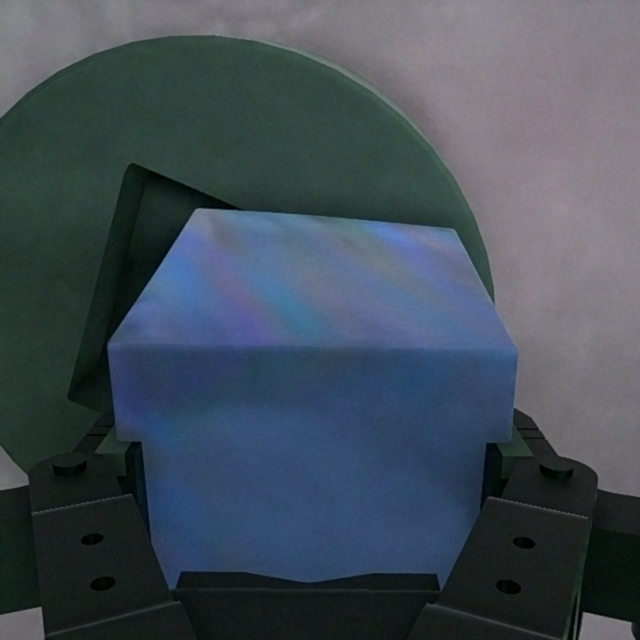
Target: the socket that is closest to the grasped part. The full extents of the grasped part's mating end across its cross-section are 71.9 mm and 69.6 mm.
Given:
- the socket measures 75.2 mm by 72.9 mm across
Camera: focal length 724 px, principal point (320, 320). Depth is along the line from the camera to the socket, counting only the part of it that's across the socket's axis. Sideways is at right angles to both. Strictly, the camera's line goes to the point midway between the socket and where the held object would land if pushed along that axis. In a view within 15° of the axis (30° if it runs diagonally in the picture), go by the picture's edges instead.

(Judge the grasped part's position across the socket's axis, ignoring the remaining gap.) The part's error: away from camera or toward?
Toward the camera.
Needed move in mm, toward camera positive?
-11.5 mm
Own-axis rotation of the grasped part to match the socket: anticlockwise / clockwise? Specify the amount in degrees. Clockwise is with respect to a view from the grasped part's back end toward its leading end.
Clockwise, 19°
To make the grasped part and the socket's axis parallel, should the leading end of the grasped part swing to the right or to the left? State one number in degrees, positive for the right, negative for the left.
4
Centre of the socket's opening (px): (211, 335)
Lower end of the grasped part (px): (321, 343)
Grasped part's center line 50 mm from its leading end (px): (321, 436)
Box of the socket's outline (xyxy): [58, 161, 383, 484]
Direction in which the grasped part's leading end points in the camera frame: [0.01, -0.36, 0.93]
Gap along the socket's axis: 4.6 mm
